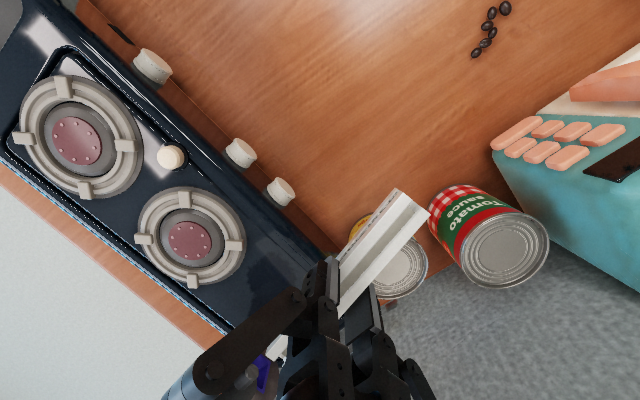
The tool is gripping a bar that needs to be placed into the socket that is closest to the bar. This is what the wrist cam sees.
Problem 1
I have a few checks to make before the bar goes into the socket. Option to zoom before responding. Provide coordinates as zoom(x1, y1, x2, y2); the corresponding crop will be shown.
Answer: zoom(200, 290, 310, 400)
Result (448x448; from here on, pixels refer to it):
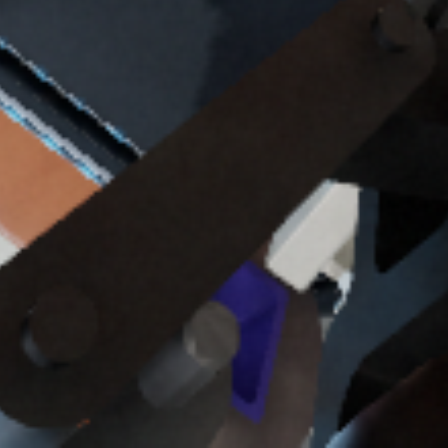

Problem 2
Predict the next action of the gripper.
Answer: Tilt the bar's rear end 11° down in the image, pivoting on its leading end. Twist it 6° counterclockwise, as seen from its rear end. Move the bar 3.0 mm up in the image and 8.4 mm farther from the camera. Then push it straight in.

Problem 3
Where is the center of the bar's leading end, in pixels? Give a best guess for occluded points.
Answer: (330, 255)

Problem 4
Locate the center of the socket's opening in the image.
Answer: (222, 313)

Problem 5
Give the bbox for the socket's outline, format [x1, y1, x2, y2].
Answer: [157, 226, 279, 407]

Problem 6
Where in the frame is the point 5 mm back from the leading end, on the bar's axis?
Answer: (348, 234)

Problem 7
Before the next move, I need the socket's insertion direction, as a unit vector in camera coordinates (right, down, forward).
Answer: [-0.73, 0.64, 0.23]

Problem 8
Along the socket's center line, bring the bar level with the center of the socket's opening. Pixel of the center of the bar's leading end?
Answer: (201, 351)

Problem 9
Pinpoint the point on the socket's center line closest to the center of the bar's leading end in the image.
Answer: (346, 220)
